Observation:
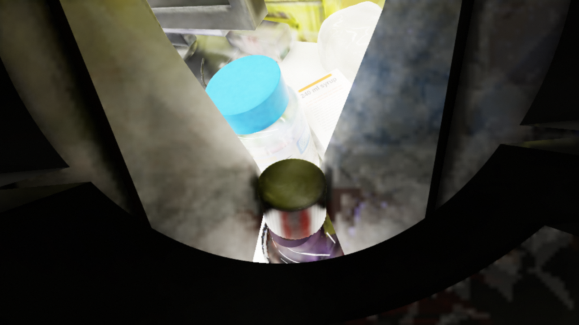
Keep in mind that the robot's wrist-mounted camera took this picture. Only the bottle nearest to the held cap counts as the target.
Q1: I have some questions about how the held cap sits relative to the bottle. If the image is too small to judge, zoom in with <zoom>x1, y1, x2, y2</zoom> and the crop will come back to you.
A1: <zoom>240, 130, 370, 260</zoom>
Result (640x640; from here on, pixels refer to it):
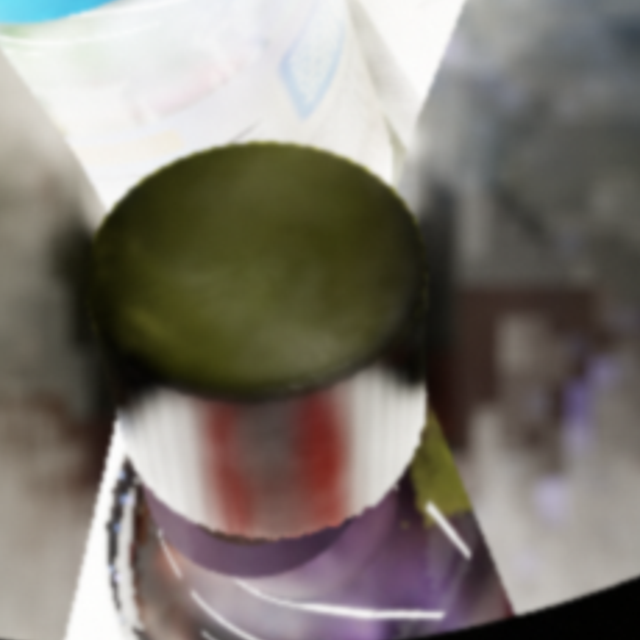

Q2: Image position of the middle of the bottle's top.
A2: (254, 454)

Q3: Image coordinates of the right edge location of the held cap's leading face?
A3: (425, 403)

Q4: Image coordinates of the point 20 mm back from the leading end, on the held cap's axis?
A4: (256, 252)

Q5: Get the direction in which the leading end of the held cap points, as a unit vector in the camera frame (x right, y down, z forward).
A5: [0.08, 0.71, 0.70]

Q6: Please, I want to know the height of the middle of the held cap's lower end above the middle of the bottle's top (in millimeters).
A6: 7 mm

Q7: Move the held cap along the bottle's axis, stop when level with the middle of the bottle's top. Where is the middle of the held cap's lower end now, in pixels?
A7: (289, 420)

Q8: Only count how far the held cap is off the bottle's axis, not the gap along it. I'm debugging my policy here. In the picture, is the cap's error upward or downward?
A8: Upward

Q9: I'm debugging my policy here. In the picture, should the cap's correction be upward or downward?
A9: Downward

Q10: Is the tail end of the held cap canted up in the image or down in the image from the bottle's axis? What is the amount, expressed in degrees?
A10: Up, 16°

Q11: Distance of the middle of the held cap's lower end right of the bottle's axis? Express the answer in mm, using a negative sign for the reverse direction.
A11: +3

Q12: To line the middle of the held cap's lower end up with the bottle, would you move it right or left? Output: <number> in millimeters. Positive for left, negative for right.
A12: +3

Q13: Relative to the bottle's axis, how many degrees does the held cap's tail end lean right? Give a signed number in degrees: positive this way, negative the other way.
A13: +11

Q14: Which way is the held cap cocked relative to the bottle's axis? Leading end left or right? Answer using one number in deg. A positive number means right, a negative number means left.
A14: -11
